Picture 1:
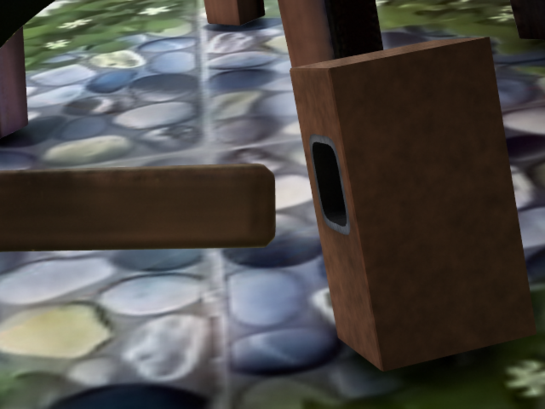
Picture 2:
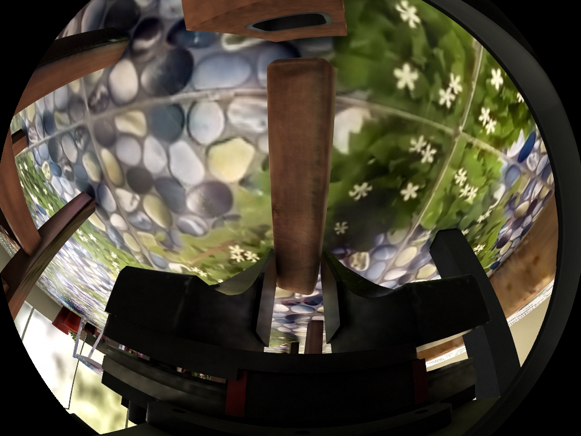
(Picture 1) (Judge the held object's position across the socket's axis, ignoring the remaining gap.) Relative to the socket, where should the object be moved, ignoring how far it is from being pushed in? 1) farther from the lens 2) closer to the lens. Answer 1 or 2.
1
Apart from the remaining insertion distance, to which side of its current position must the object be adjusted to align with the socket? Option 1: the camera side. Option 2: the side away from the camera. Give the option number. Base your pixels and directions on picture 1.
2
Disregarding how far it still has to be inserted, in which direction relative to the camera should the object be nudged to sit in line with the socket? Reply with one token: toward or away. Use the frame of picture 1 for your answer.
away
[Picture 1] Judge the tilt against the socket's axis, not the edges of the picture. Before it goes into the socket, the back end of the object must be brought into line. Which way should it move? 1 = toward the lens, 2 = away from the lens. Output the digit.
1
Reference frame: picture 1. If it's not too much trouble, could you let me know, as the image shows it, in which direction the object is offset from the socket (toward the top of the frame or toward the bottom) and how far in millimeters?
Toward the bottom of the frame, 3 mm
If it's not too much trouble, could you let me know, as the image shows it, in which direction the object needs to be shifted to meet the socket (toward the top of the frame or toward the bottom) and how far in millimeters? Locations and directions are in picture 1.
Toward the top of the frame, 3 mm
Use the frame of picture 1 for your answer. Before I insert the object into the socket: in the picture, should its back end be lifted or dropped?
Dropped
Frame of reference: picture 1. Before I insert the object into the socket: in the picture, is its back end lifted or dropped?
Lifted
